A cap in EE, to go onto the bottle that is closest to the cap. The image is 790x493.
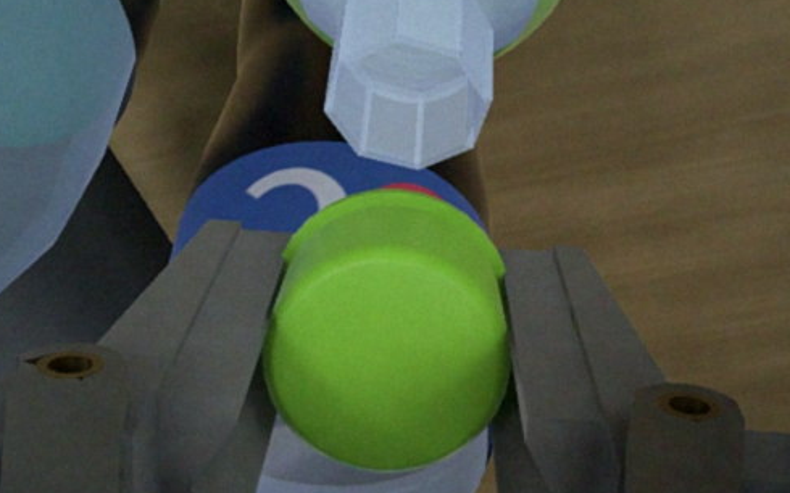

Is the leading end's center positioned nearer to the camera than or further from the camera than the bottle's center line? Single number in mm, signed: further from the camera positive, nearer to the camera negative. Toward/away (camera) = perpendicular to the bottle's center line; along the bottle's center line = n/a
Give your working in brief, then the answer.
Leading end at (391, 306), bottle at (407, 105)
Gap along the axis ≈ 42.4 mm
Pushed straight on, it lands at (405, 114)
Its miss has a component of 8.3 px further from the camera
Scale that way ≈ 5.0 px/mm
Offset = 8.3 / 5.0 = 1.7 mm
So: 1.7

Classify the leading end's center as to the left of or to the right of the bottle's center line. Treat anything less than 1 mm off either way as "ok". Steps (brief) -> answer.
Leading end at (391, 306), bottle at (407, 105)
Gap along the axis ≈ 42.4 mm
Pushed straight on, it lands at (405, 114)
Its miss has a component of 1.2 px to the left
Scale that way ≈ 6.26 px/mm
Offset = 1.2 / 6.26 = 0.2 mm
So: ok

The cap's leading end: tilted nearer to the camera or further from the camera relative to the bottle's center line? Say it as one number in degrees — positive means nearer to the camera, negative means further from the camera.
-28
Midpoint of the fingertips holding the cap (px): (392, 311)
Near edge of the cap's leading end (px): (400, 188)
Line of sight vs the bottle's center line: 38 degrees
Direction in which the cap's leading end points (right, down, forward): [-0.03, -0.34, 0.94]
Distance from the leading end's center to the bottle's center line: 1.7 mm
